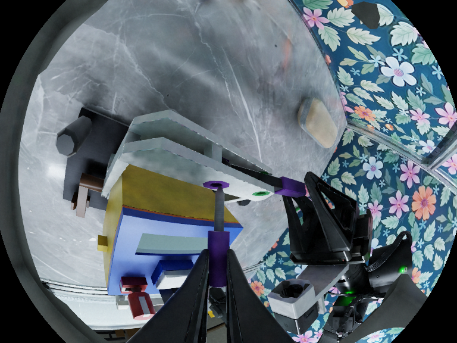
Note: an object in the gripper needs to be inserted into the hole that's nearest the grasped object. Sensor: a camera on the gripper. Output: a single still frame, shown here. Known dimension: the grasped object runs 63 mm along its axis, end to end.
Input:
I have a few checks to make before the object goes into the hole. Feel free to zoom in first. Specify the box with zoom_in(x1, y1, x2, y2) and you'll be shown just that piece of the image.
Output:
zoom_in(190, 180, 290, 280)
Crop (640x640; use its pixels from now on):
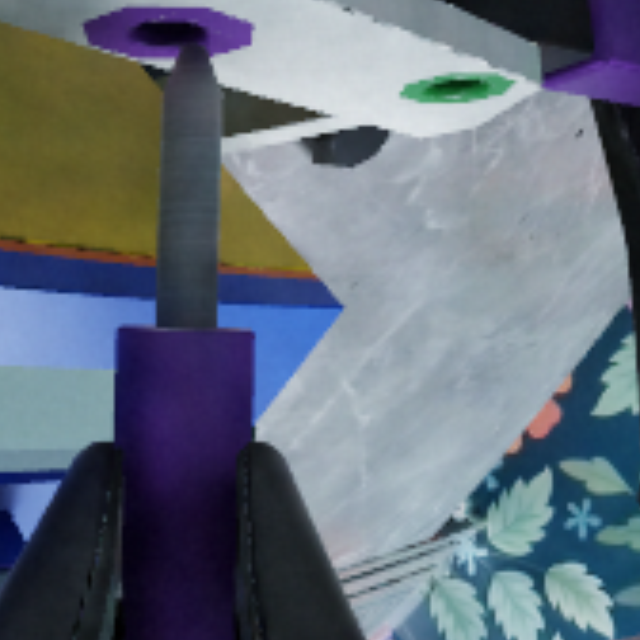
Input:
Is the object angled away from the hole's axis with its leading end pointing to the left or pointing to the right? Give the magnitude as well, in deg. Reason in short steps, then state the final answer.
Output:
Leading end at x=193, y=45
50 mm back along its center line: x=181, y=545
If it were straight, that would be at x=195, y=552
The difference has a component of 13.9 px to the left
At about 10.65 px/mm, that's 13.9 / 10.65 = 1.3 mm
Its rear end leans asin(1.3 / 50) = 1° that way, so its leading end points to the right
So: 1 deg right
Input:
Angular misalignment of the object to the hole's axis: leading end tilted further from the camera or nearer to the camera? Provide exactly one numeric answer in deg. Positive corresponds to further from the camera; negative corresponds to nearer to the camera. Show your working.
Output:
If it were straight, the object would be seen about 72° from end-on
It's seen about 76° from end-on
Its rear end leans 76 - 72 = 4° further from the camera, so its leading end points nearer to the camera
So: -4
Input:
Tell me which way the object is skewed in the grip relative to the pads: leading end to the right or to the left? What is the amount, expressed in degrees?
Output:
0 deg
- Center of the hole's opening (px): x=168, y=34
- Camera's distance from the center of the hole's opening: 10.6 cm
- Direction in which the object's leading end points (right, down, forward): [0.02, -0.94, 0.33]
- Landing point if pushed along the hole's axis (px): x=194, y=34
